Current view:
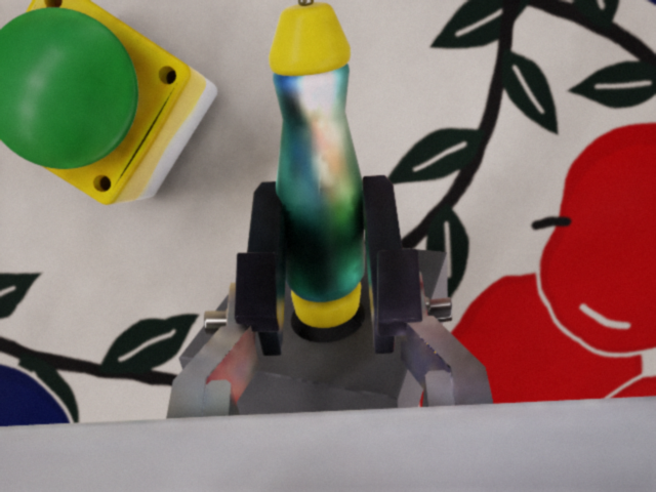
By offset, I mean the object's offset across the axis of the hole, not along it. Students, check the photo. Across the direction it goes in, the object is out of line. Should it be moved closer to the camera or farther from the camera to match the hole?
Farther
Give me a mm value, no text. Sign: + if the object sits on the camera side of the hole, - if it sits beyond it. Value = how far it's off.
2
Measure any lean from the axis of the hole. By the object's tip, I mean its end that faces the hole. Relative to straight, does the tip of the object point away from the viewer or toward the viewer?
toward
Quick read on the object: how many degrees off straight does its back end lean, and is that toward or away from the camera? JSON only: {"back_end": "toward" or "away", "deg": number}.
{"back_end": "away", "deg": 3}
